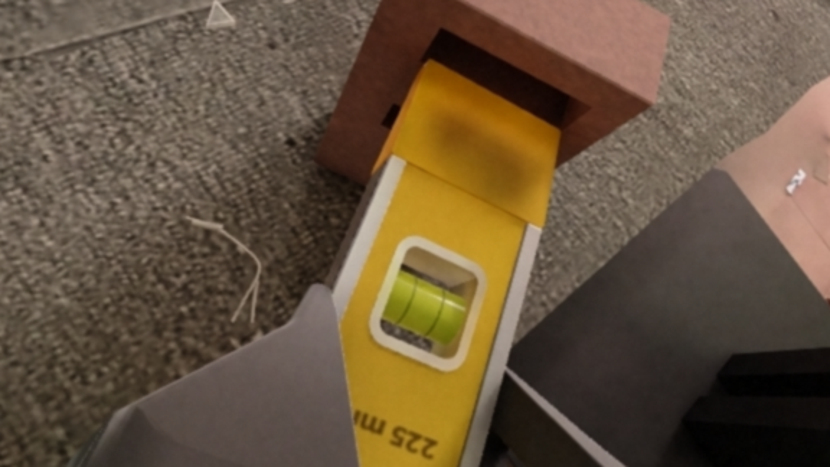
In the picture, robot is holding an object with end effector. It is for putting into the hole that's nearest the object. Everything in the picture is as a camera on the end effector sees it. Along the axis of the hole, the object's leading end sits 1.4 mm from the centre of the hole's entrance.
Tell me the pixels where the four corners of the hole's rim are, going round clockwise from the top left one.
[440, 27], [592, 107], [559, 132], [419, 61]
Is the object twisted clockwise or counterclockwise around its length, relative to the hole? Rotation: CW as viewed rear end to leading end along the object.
Clockwise
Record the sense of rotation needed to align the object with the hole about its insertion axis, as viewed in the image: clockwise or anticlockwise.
anticlockwise
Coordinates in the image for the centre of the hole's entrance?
[504, 83]
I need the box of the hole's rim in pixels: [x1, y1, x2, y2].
[419, 27, 592, 132]
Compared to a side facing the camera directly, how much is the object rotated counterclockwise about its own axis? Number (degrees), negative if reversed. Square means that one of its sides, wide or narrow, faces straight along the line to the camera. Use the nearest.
-16
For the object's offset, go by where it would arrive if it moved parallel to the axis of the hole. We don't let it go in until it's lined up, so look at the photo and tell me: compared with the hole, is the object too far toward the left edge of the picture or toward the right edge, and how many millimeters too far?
Toward the left edge, 2 mm
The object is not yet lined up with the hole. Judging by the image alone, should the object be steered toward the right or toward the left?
Toward the right
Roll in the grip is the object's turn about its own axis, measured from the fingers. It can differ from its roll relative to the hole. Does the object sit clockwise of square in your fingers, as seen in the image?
No
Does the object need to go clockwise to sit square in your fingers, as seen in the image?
Yes
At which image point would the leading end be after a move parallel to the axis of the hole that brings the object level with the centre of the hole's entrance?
[491, 96]
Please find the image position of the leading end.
[490, 101]
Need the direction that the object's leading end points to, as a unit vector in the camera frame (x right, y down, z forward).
[0.31, -0.83, 0.46]
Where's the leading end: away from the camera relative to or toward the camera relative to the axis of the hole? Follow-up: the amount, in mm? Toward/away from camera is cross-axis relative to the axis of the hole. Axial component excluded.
Away, 7 mm
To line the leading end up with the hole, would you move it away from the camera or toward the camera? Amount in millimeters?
Toward, 7 mm
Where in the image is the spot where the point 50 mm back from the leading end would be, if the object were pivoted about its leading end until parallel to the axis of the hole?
[426, 282]
